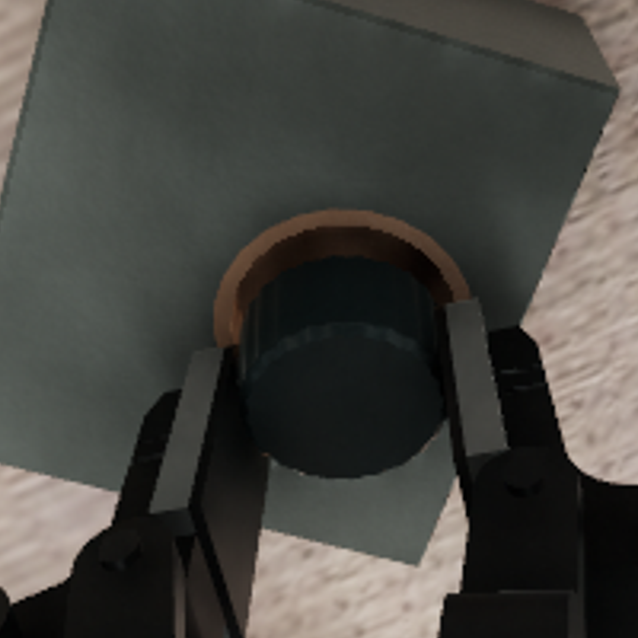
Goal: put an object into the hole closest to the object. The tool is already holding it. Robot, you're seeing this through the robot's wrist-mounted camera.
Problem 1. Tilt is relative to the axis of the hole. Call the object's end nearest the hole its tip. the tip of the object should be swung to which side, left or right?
right

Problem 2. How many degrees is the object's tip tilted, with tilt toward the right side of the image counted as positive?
-3°

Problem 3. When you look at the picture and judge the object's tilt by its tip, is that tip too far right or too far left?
The tip is too far left.

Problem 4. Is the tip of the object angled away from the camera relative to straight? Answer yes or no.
no
